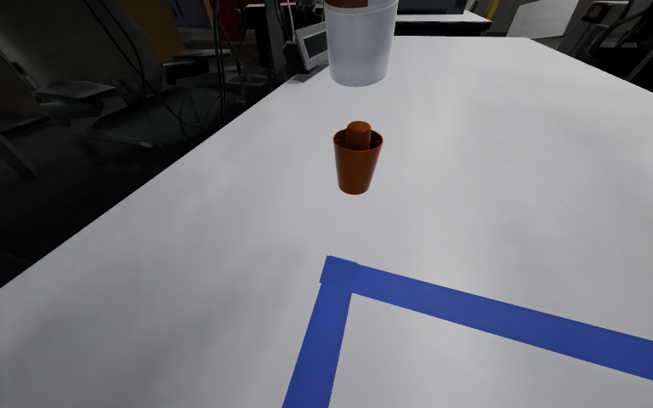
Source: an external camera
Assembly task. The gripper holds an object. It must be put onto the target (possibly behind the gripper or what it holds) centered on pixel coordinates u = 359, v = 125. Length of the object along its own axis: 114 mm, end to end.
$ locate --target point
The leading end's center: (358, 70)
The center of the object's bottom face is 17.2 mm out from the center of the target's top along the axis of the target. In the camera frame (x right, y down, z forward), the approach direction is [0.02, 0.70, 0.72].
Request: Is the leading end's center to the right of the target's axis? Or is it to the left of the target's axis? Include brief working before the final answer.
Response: Leading end at (358, 70), target at (359, 125)
Gap along the axis ≈ 17.2 mm
Pushed straight on, it lands at (354, 125)
Its miss has a component of 4.7 px left
Scale that way ≈ 2.75 px/mm
Offset = 4.7 / 2.75 = 1.7 mm
So: left
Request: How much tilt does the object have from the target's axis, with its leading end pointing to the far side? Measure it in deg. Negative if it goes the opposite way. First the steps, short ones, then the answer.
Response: If it were straight, the object would be seen about 77° from end-on
It's seen about 63° from end-on
Its tail end leans 77 - 63 = 14° to the near side, so its leading end points to the far side
So: 14
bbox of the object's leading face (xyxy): [330, 56, 388, 87]
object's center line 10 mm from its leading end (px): (359, 31)
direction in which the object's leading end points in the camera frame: [0.11, 0.50, 0.86]
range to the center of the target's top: 8.2 cm
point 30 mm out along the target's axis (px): (369, 14)
